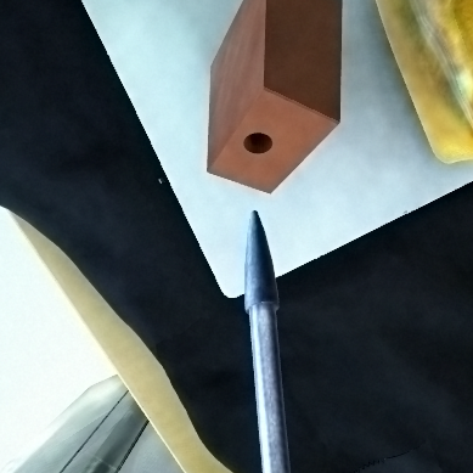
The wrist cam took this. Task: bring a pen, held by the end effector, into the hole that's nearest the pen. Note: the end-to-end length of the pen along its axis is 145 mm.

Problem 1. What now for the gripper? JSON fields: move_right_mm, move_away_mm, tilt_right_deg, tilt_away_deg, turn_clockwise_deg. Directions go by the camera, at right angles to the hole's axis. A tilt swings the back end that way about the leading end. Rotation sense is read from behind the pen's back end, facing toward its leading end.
{"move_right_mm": 0.5, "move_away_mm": 5.5, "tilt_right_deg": -6, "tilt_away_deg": 4, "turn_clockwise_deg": 0}

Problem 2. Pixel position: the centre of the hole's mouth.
(258, 143)

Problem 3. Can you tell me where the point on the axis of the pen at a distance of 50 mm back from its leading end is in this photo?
(268, 379)

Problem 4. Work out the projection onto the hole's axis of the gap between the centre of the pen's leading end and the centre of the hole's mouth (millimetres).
25 mm

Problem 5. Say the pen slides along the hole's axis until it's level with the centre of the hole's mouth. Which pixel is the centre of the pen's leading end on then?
(256, 130)

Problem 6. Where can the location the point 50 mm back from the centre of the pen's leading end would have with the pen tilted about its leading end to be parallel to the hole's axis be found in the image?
(249, 382)
